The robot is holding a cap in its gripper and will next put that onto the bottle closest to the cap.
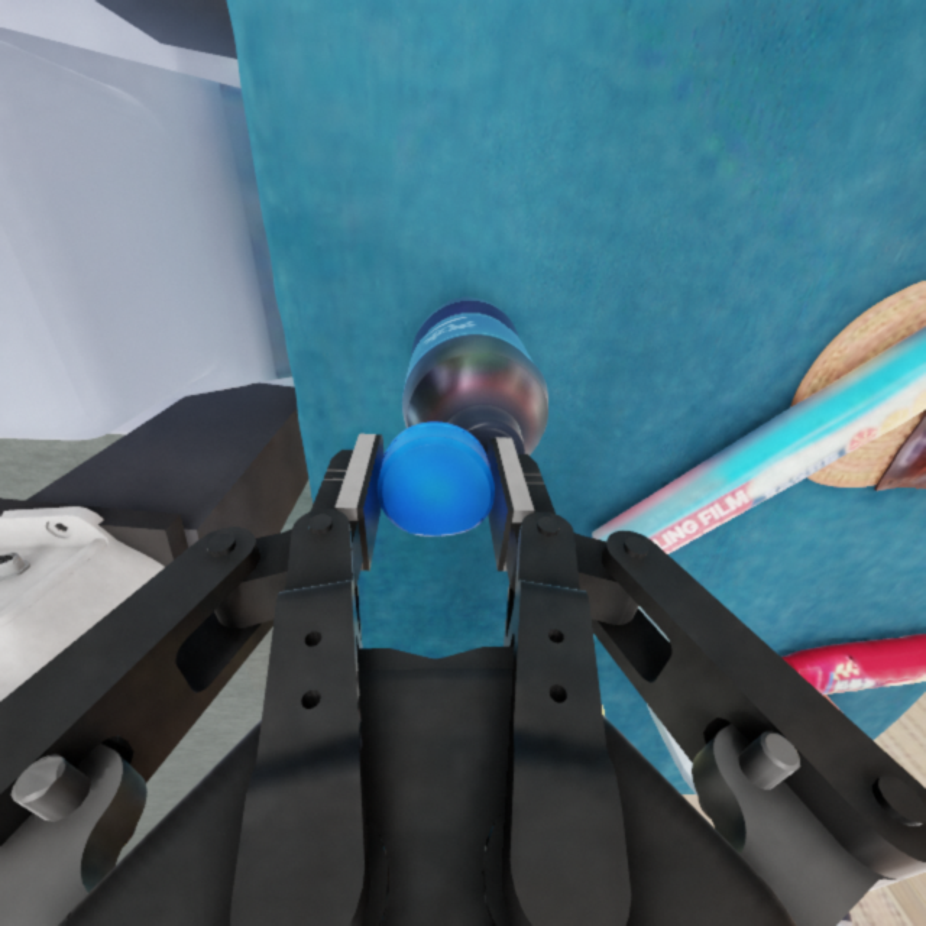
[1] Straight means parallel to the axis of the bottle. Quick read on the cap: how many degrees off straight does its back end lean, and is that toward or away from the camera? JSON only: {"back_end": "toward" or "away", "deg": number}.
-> {"back_end": "toward", "deg": 8}
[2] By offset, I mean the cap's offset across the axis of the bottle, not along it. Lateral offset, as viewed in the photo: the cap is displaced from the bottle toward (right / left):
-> Left
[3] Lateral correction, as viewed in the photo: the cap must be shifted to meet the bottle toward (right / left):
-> Right
